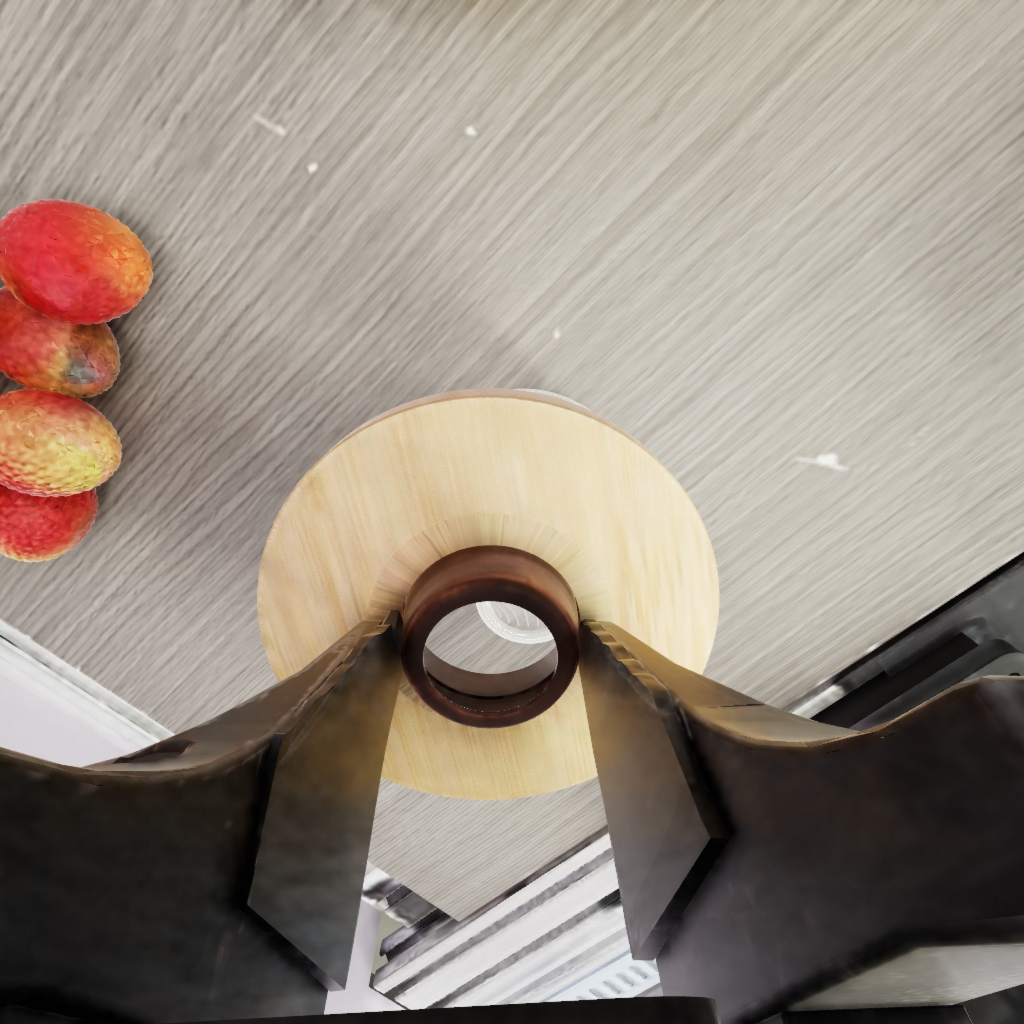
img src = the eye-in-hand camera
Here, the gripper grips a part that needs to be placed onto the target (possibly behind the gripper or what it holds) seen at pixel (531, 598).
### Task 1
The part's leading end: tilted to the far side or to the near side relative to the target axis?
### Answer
far side

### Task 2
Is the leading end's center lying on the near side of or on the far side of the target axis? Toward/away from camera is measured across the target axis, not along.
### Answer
near side

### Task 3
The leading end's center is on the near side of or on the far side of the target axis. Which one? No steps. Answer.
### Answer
near side

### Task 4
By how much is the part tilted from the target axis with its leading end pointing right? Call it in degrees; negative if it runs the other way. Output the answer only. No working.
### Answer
0

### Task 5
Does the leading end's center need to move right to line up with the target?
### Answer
yes

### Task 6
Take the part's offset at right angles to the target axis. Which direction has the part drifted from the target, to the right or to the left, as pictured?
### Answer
It has drifted to the left.

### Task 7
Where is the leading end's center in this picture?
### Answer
(491, 603)

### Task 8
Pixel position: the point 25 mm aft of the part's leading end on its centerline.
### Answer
(490, 655)

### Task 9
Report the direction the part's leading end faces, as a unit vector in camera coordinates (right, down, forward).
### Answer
[-0.03, -0.35, 0.94]

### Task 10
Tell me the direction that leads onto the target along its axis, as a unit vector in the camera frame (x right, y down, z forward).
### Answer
[-0.02, -0.38, 0.93]

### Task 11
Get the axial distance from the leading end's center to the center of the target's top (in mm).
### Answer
9 mm

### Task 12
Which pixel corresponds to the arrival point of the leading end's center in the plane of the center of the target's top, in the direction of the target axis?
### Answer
(491, 588)

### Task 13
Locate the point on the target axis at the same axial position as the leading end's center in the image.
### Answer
(532, 614)
